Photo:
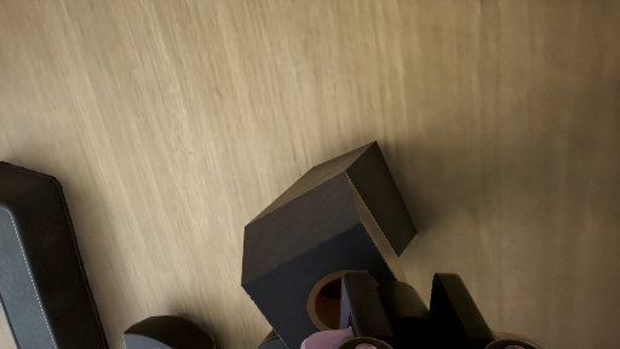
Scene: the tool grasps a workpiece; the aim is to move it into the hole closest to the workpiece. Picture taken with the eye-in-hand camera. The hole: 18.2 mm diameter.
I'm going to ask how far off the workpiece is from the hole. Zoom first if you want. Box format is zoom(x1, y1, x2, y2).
zoom(290, 129, 510, 349)
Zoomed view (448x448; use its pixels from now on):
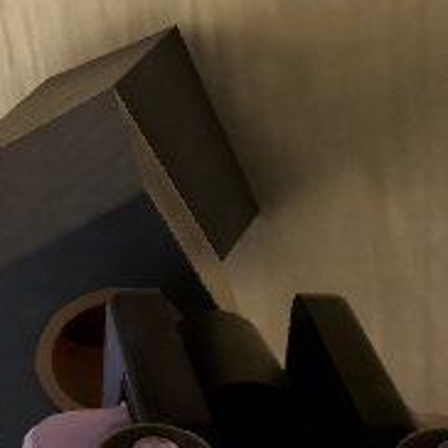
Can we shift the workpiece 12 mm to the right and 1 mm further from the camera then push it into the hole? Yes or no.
No. That move goes the wrong way. Tilt the workpiece's back end 7 deg further from the camera, pivoting on its leading end. Shift the workpiece 12 mm to the left and 1 mm further from the camera. Then push it straight in.
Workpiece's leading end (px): (211, 361)
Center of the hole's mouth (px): (116, 357)
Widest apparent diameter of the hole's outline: 131 px
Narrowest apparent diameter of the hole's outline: 109 px
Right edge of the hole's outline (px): (179, 341)
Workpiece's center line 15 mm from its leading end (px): (230, 419)
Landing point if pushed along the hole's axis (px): (201, 330)
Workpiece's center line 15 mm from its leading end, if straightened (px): (233, 431)
